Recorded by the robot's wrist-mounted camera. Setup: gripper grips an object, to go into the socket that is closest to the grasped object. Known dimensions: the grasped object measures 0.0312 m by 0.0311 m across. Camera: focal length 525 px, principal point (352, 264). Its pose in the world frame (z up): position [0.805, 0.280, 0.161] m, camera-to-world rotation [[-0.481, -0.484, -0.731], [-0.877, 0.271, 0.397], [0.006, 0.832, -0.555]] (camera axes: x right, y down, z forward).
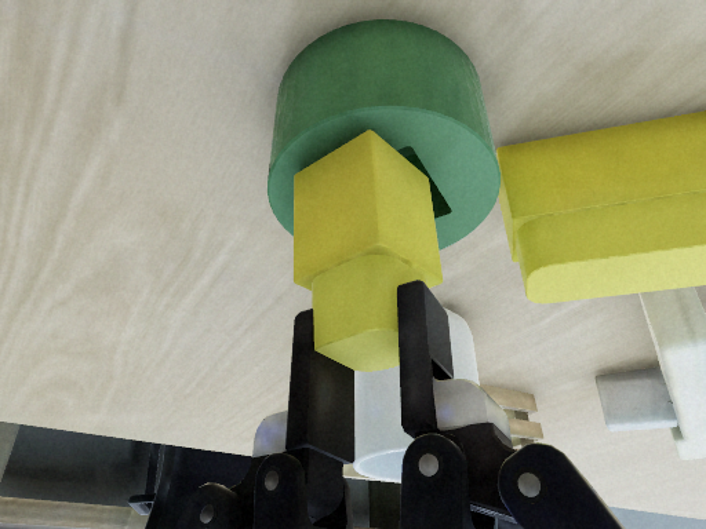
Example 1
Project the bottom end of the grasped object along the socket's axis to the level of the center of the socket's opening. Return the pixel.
(362, 172)
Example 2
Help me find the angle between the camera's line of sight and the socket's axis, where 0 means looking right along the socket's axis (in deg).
49°
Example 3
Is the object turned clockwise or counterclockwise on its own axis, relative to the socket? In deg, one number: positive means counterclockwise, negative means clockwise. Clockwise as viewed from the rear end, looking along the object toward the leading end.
+11
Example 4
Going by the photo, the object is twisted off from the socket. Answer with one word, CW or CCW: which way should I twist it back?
CW
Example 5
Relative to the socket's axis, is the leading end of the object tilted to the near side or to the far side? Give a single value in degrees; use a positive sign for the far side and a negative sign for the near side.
-5
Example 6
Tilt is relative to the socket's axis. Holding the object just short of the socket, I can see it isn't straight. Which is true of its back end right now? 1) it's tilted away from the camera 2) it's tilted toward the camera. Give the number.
1
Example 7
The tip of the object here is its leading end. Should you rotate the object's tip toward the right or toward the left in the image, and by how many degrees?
Toward the right, 2°
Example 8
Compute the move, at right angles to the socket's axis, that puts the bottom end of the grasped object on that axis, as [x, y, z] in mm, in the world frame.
[-15.2, -0.1, 0.0]
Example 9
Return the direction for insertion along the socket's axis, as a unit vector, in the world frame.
[0.00, 0.00, -1.00]
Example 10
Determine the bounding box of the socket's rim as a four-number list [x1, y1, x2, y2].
[308, 144, 453, 242]
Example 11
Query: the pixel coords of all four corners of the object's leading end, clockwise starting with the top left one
(292, 175), (370, 127), (430, 178), (355, 216)
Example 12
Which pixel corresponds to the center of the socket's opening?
(383, 199)
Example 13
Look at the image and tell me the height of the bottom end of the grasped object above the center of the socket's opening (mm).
2.0 mm
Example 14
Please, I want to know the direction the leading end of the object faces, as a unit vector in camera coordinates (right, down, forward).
[-0.05, -0.88, 0.48]
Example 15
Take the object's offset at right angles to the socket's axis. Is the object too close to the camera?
Yes.
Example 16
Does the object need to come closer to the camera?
No.
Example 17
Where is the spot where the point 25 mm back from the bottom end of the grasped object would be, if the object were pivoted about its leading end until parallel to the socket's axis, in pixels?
(363, 240)
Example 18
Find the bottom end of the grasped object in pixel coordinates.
(362, 177)
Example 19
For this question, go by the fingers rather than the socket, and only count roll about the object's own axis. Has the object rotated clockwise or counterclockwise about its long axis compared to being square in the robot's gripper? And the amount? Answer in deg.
Counterclockwise, 11°
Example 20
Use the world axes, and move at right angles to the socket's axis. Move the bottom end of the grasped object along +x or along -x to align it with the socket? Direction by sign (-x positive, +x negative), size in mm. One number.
+15.2
